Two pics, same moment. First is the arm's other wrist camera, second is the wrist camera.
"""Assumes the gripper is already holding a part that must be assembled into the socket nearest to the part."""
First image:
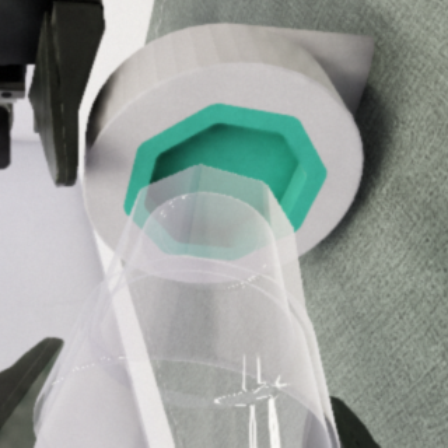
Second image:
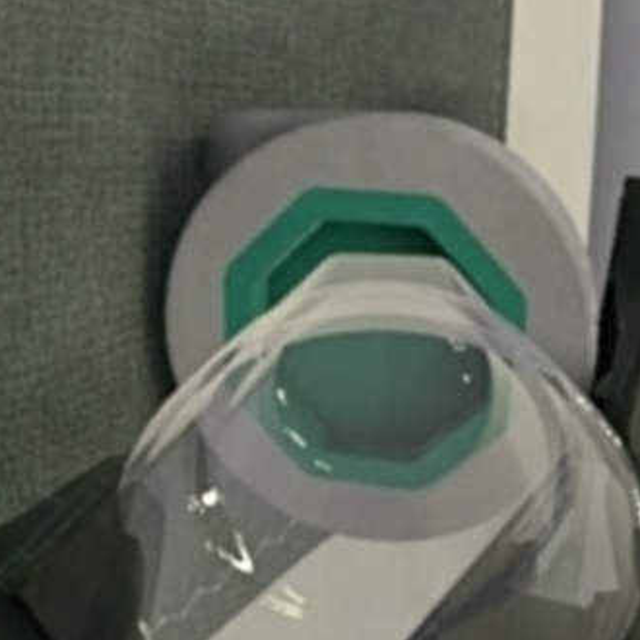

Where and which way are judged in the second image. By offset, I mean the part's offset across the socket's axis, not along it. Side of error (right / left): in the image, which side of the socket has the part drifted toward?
Right
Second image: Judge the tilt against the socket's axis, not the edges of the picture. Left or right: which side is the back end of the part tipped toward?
Right
